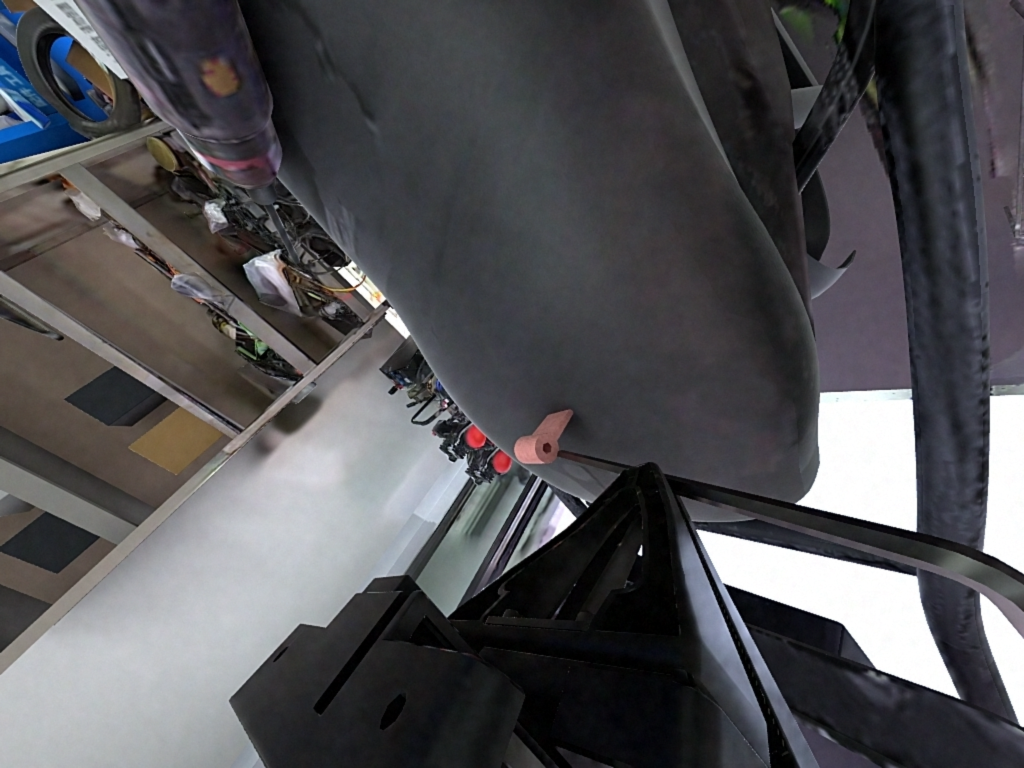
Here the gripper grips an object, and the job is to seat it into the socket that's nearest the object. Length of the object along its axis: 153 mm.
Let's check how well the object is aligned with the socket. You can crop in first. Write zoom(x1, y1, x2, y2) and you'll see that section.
zoom(520, 410, 620, 510)
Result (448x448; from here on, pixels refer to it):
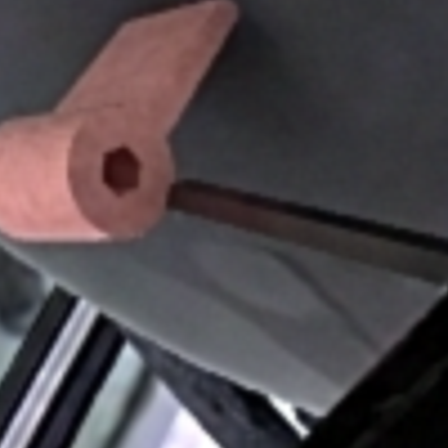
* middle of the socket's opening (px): (121, 170)
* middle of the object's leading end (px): (183, 199)
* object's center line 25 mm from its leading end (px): (275, 224)
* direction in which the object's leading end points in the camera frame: [-0.27, 0.09, 0.96]
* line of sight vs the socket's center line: 35°
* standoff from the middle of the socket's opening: 1.7 mm
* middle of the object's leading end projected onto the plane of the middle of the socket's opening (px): (175, 200)
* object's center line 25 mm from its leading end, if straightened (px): (318, 193)
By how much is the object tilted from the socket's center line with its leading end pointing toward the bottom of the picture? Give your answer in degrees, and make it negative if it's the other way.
-7
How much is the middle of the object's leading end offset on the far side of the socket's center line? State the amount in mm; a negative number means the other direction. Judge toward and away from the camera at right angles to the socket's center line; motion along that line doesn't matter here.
8.1
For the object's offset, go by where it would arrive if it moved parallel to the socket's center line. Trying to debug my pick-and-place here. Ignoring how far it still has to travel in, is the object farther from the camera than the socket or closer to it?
Farther
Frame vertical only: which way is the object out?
Toward the bottom
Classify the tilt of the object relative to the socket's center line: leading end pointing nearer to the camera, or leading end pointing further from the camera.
further
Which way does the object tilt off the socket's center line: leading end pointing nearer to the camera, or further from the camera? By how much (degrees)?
14° further
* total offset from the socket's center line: 9.1 mm
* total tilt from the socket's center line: 15°
